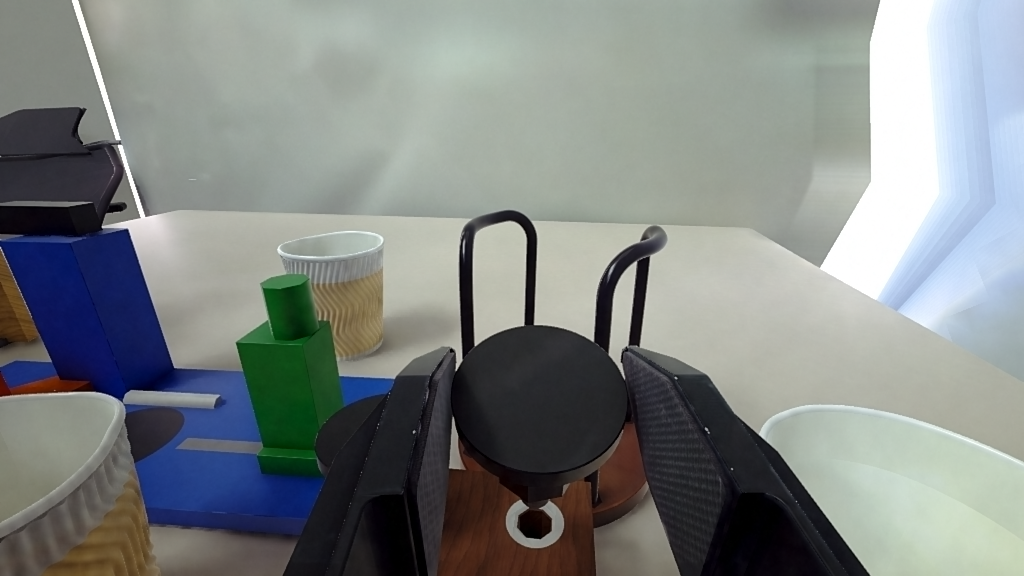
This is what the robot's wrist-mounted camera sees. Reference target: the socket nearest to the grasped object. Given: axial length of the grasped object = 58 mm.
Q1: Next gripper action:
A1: Swing the grasped object's back end 20° away from the viewer, pivoting on its leading end. Shift the grasped object 6 mm away from the viewer. Then push it straight in.
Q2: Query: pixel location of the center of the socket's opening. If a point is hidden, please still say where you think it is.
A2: (534, 521)
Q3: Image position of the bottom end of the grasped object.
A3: (534, 497)
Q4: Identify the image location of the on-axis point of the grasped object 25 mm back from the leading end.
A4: (536, 458)
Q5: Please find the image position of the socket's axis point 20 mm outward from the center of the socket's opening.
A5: (536, 476)
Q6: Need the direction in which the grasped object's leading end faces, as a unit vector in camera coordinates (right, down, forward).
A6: [0.02, 0.76, 0.65]
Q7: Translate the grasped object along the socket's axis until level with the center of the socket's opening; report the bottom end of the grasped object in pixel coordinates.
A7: (533, 537)
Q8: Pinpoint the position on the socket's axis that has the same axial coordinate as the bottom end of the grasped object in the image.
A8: (535, 482)
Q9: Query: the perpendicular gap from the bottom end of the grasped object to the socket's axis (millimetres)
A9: 6
